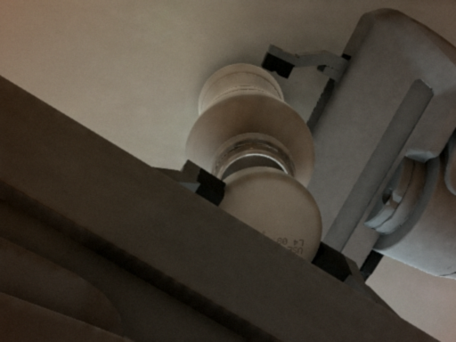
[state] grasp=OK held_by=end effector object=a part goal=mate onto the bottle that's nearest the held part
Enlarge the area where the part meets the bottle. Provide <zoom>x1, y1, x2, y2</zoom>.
<zoom>140, 80, 390, 330</zoom>
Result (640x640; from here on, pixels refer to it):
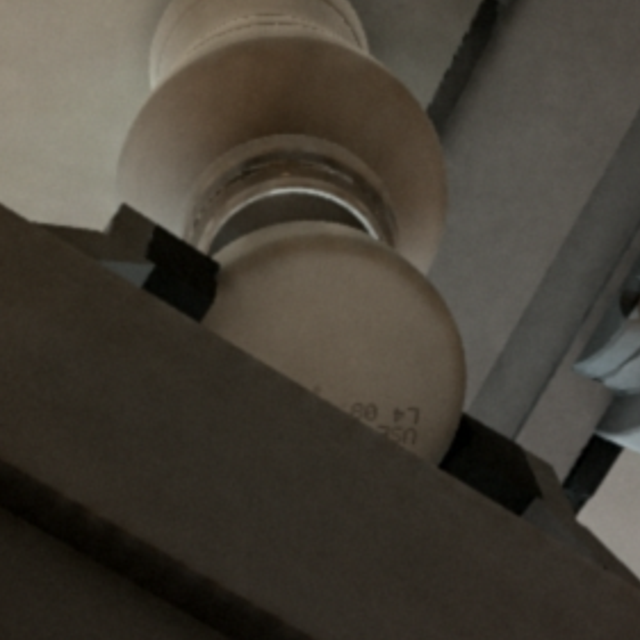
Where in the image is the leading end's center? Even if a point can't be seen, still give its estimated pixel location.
[305, 362]
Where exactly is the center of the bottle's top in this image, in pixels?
[292, 277]
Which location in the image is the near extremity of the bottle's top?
[277, 183]
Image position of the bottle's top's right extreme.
[391, 261]
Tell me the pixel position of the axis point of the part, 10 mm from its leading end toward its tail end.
[315, 381]
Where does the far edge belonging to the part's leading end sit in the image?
[330, 498]
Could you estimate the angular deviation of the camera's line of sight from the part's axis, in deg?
15
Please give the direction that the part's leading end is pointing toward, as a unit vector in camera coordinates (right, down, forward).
[-0.06, -0.13, 0.99]
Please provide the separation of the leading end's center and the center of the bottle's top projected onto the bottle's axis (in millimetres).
41
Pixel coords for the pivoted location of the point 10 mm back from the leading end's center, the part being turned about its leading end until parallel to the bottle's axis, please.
[311, 397]
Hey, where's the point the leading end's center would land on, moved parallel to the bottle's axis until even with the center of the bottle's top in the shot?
[288, 255]
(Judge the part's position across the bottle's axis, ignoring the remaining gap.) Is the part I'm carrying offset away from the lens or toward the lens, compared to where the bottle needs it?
It's offset toward the lens.
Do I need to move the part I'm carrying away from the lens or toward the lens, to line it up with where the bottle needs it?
I need to move it away from the lens.
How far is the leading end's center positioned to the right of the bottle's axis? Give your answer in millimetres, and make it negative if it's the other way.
0
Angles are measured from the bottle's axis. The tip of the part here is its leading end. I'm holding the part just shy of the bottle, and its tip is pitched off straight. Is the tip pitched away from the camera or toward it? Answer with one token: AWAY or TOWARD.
AWAY
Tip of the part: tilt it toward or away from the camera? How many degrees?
Toward, 12°
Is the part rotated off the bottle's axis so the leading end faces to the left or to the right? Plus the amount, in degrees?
5 deg left
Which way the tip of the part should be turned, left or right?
It should be turned to the right.
